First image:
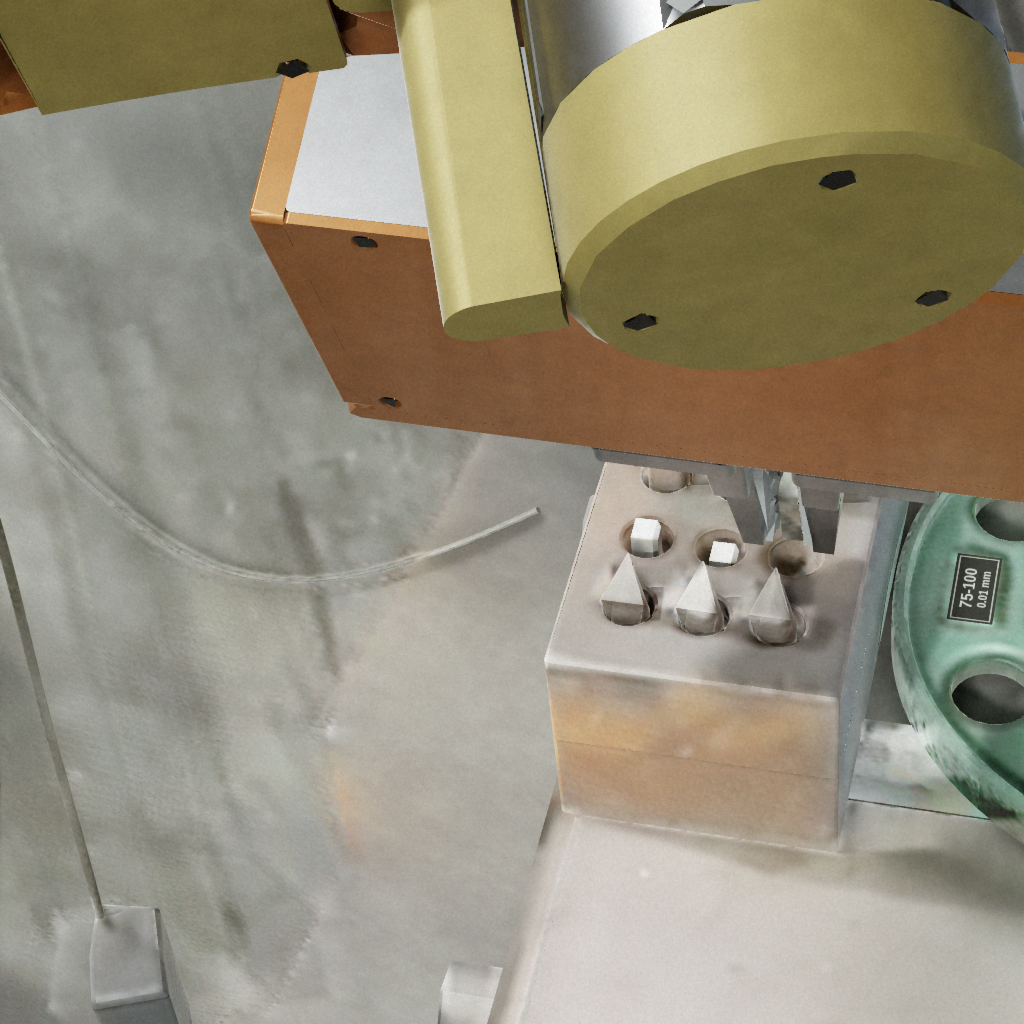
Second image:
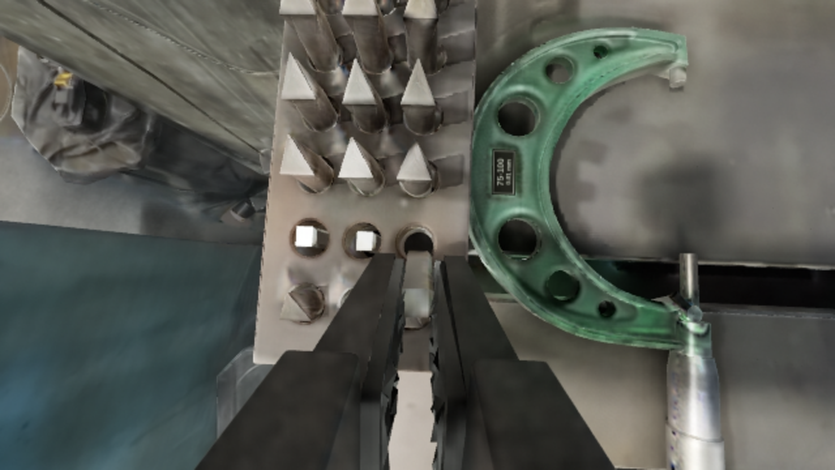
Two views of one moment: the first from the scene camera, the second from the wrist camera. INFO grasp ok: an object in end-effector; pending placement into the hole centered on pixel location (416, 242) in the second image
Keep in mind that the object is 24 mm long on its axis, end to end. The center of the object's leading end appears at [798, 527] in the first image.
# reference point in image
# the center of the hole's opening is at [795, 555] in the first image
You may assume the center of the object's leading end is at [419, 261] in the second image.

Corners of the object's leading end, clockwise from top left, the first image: [786, 513], [813, 516], [810, 541], [782, 538]
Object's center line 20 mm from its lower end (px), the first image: [794, 491]
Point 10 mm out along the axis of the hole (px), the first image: [795, 525]
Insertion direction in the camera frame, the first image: [0.08, 0.68, 0.73]
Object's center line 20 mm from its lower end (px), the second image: [418, 295]
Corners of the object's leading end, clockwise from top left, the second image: [408, 250], [431, 250], [430, 272], [408, 271]
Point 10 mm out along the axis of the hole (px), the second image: [415, 240]
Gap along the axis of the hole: 16 mm
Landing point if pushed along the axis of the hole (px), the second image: [420, 261]
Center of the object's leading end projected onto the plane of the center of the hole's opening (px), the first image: [798, 575]
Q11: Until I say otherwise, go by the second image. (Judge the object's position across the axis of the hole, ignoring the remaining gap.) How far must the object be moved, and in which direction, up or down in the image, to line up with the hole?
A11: 6 mm up
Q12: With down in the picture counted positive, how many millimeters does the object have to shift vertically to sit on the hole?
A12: -6 mm
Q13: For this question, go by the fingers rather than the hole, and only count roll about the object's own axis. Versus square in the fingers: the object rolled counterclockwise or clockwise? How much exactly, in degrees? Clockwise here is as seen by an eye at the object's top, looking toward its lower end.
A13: Counterclockwise, 1.9°
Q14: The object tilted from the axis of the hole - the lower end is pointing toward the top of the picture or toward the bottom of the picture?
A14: Up
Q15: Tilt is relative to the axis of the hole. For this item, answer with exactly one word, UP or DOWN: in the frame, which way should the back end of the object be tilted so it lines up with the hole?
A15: UP
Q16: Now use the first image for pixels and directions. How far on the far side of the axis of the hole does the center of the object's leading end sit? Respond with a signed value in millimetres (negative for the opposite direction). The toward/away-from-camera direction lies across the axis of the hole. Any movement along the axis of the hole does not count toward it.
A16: -6
